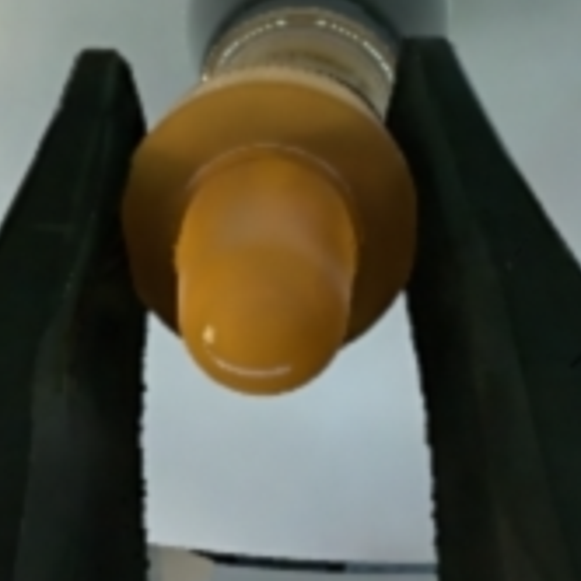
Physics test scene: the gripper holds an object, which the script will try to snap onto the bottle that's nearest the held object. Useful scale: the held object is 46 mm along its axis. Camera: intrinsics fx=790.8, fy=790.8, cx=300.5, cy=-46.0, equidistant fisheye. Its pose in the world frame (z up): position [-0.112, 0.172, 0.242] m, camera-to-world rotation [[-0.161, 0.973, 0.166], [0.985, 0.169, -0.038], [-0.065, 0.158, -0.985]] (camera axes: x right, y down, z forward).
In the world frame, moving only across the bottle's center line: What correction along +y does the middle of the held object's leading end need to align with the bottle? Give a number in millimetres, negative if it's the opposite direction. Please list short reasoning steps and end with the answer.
Move right ≈ 1.9 mm, along [0.03, 1.00, 0.00]
Move to the far side ≈ -1.9 mm, along [1.00, -0.03, 0.00]
y: 1.9 × 1.0 + -1.9 × -0.03 = 2.0 mm
Answer: 2.0
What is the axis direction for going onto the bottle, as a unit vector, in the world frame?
[0.00, 0.00, -1.00]
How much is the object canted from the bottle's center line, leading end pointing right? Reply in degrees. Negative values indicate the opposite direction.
-2
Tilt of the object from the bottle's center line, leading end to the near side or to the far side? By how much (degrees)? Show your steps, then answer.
If it were straight, the object would be seen about 27° from end-on
It's seen about 13° from end-on
Its back end leans 27 - 13 = 14° to the near side, so its leading end points to the far side
Answer: far side, 14 deg
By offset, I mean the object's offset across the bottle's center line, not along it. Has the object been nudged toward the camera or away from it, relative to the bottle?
Away from it
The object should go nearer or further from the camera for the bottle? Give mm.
Nearer, 1.9 mm.
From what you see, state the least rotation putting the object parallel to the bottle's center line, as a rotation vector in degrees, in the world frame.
[3, 14, 0]
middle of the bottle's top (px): [292, 162]
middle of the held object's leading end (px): [270, 189]
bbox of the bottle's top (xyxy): [192, 65, 394, 249]
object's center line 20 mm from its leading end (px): [267, 234]
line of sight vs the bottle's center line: 25 deg
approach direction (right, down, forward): [0.07, -0.16, 0.99]
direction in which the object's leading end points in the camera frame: [-0.02, 0.08, 1.00]
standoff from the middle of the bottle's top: 5.0 mm
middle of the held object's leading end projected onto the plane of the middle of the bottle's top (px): [274, 172]
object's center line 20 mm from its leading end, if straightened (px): [249, 277]
